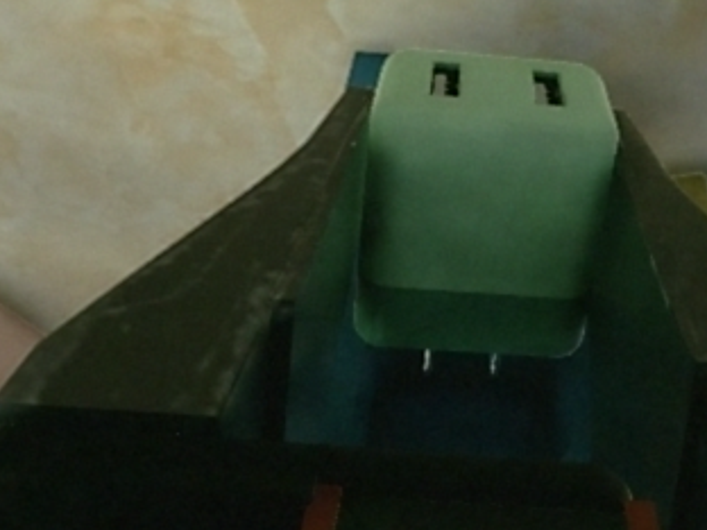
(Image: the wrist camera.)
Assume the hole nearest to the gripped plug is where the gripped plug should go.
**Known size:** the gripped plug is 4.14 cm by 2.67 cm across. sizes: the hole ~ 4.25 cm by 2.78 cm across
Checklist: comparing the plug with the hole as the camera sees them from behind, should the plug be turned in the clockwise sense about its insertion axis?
Yes
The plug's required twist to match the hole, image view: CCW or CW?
CW
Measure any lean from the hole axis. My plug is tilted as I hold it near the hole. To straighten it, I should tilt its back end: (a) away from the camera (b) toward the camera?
b
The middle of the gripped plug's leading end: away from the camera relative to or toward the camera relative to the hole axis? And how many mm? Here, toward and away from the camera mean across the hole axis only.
Toward, 1.8 mm
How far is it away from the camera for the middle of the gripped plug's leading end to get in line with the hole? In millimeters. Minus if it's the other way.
+1.8
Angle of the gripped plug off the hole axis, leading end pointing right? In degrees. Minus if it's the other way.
-0.6
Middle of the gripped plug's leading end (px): (460, 370)
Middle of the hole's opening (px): (467, 377)
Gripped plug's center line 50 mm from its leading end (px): (489, 143)
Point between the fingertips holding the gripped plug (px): (482, 165)
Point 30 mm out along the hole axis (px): (476, 301)
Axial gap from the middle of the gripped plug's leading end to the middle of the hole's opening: 6.8 mm
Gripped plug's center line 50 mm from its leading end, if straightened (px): (476, 226)
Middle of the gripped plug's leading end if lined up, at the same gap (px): (469, 361)
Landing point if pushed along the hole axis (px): (458, 385)
